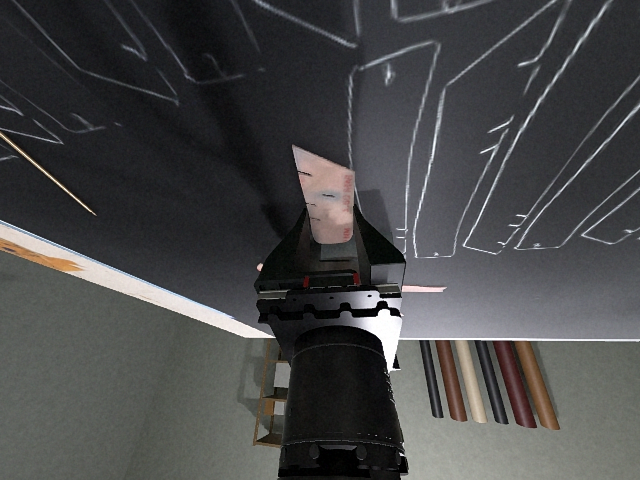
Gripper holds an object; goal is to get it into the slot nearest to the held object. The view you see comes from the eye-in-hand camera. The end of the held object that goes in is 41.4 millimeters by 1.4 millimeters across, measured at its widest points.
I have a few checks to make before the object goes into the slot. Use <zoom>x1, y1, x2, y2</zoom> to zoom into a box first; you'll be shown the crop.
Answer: <zoom>250, 110, 440, 300</zoom>
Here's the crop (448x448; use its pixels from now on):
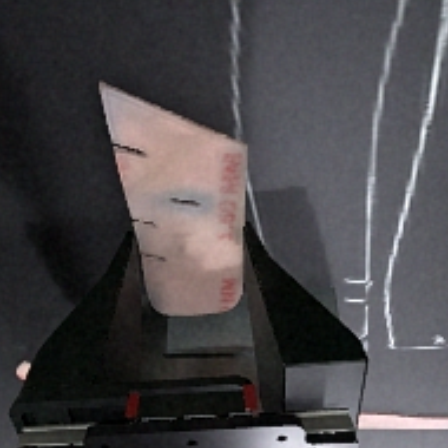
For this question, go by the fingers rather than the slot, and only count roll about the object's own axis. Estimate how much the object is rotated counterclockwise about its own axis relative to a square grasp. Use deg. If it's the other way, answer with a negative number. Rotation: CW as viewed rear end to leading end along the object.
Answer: -2
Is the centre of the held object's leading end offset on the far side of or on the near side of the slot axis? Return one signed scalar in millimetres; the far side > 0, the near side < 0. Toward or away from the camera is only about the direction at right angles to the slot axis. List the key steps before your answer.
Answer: Leading end at [199, 313], slot at [208, 355]
Gap along the axis ≈ 12.8 mm
Pushed straight in, it lands at [203, 328]
Its miss has a component of 27.1 px to the far side
Scale that way ≈ 1.87 px/mm
Offset = 27.1 / 1.87 = 14.5 mm
So: 14.5
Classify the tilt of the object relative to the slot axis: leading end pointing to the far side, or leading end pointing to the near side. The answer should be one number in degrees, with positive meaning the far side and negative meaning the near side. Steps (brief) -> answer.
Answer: Leading end at [199, 313]
50 mm back along its center line: [182, 230]
If it were straight, that would be at [183, 237]
The difference has a component of 8.2 px to the far side
At about 1.97 px/mm, that's 8.2 / 1.97 = 4.2 mm
Its rear end leans asin(4.2 / 50) = 5° that way, so its leading end points to the near side
So: -5
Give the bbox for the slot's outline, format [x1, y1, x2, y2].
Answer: [161, 352, 255, 358]
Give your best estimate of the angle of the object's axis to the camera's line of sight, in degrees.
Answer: 39°
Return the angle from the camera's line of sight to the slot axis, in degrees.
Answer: 30°
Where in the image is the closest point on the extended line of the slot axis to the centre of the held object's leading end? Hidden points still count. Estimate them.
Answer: [205, 340]
